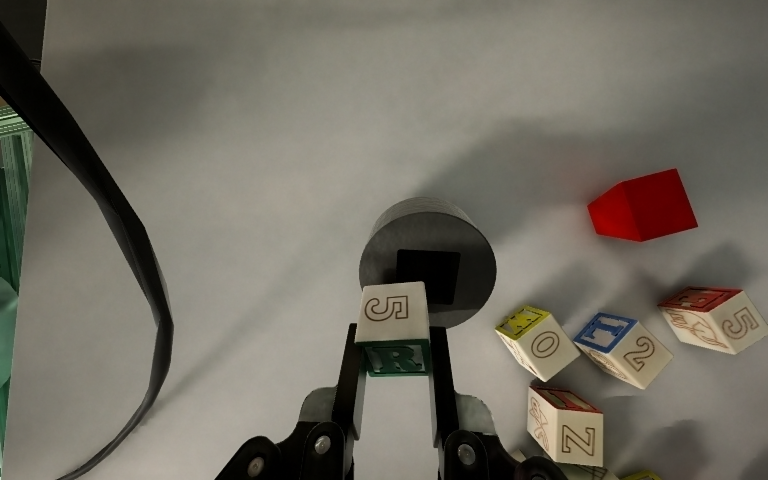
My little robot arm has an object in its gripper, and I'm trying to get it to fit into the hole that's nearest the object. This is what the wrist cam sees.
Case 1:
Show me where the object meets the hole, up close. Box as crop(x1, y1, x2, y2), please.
crop(320, 240, 510, 430)
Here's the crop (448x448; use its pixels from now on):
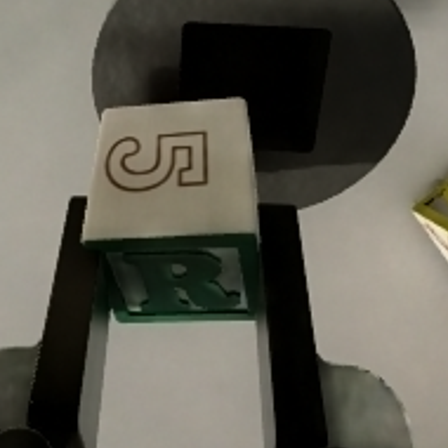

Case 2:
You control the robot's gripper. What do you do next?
Swing the object's tail end 15.2 degrees closer to the camera, pivoting on its leading end. Turn it 10.9 degrees clockwise, as seen from its tail end. Move the object 15.5 mm right and 10.2 mm closer to the camera. Then push it straight in.

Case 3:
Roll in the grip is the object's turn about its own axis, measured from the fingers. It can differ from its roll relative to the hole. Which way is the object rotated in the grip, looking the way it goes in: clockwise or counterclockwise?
counterclockwise

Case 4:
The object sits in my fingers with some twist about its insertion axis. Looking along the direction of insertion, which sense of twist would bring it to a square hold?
Clockwise

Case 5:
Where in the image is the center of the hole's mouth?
[250, 89]

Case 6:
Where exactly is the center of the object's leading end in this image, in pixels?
[182, 148]

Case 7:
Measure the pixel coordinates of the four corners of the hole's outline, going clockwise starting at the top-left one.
[181, 21], [332, 29], [314, 153], [175, 144]

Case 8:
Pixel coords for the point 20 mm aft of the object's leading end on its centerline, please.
[180, 230]

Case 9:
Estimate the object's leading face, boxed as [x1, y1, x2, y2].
[100, 94, 257, 193]

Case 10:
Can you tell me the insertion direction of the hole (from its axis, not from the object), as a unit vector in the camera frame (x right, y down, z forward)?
[0.08, -0.37, 0.93]

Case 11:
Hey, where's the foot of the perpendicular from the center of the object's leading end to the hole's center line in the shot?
[252, 106]

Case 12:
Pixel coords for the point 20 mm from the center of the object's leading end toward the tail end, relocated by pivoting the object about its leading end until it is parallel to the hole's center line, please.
[179, 211]

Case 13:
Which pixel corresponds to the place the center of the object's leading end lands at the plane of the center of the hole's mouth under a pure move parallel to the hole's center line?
[183, 130]

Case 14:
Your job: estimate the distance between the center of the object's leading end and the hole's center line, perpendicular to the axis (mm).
18.6
